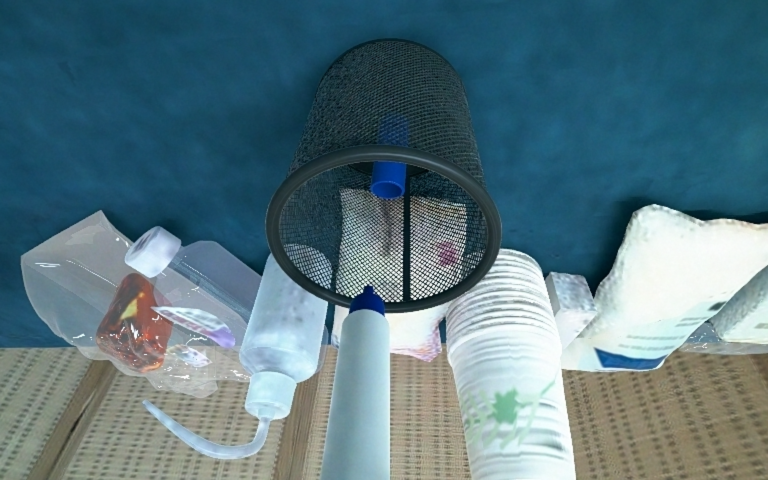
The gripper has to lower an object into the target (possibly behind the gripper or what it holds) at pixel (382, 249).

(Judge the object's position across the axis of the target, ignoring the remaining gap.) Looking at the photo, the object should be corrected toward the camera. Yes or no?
Yes
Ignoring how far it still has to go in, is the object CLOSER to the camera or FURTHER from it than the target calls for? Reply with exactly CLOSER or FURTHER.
FURTHER
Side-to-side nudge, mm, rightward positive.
4.2 mm
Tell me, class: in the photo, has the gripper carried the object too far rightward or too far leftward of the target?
It has carried it too far leftward.
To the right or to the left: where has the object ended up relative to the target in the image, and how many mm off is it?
To the left, 4.2 mm
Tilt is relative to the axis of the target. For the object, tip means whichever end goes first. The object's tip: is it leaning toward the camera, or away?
away
